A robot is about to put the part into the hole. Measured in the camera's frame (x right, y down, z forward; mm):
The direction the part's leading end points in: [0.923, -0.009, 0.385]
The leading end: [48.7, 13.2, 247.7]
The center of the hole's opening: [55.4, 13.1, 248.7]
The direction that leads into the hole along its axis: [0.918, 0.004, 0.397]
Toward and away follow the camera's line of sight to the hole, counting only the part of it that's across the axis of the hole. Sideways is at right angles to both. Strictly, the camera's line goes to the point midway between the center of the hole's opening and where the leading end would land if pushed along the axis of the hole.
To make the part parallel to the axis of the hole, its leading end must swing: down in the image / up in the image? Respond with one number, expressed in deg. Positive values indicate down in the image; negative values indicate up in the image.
1
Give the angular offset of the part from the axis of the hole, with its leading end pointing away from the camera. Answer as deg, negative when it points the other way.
-1
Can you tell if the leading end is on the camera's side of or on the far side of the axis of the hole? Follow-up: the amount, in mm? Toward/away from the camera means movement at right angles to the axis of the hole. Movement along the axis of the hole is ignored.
Far side, 2 mm
